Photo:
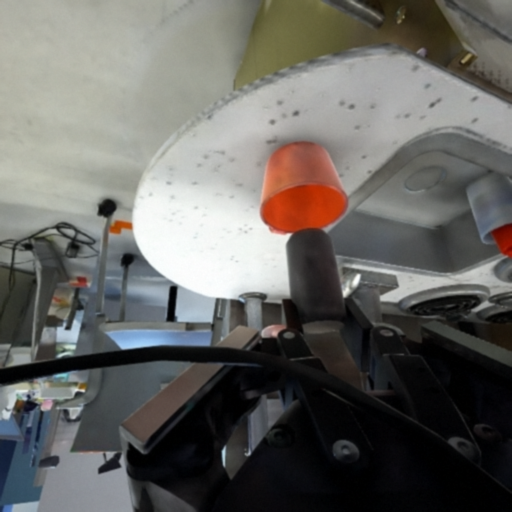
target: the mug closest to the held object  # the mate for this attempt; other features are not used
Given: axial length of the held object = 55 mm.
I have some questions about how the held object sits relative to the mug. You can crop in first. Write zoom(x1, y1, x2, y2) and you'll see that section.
zoom(190, 110, 450, 370)
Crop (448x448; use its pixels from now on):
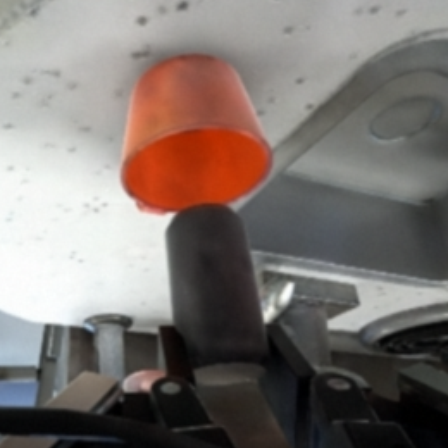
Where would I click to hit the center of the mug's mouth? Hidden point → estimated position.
[195, 175]
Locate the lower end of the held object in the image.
[203, 222]
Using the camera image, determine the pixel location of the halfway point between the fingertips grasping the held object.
[217, 346]
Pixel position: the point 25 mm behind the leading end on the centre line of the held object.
[212, 286]
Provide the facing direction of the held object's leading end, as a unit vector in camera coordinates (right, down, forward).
[-0.03, -0.87, 0.50]
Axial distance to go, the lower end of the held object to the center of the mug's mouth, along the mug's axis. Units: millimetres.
22.7 mm
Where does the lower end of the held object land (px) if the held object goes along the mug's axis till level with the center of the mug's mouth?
[196, 169]
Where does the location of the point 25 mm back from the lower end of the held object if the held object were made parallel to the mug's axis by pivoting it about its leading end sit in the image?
[211, 287]
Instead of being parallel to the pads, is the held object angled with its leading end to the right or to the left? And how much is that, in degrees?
left, 1.1 deg
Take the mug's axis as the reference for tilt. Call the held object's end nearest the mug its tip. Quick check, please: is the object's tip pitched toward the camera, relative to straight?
No
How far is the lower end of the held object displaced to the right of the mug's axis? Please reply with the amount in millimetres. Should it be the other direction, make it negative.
0.7
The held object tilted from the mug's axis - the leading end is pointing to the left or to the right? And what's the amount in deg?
left, 1.0 deg
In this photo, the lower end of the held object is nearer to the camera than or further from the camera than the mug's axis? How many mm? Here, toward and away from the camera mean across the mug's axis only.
nearer, 3.4 mm
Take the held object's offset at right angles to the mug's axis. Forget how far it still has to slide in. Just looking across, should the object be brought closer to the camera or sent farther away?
farther away
